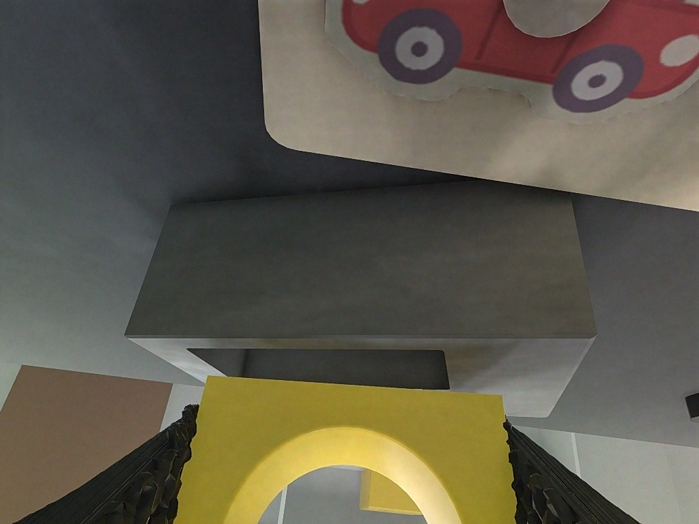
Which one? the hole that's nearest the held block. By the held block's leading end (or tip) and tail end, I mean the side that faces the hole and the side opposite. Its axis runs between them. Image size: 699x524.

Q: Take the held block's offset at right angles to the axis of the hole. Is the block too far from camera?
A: No

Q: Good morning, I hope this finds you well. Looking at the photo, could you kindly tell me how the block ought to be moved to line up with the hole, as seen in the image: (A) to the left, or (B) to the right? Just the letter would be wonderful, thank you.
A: A

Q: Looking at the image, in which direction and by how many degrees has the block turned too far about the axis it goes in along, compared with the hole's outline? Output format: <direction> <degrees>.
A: clockwise 14

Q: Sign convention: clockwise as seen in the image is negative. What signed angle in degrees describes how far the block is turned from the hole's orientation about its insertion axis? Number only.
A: -14

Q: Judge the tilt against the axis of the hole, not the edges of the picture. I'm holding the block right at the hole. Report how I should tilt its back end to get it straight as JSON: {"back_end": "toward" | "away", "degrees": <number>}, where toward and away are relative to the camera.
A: {"back_end": "away", "degrees": 7}

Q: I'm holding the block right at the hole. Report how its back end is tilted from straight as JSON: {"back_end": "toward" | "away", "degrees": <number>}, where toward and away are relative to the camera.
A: {"back_end": "toward", "degrees": 7}

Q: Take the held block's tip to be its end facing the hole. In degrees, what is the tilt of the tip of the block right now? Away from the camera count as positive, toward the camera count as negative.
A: +7°
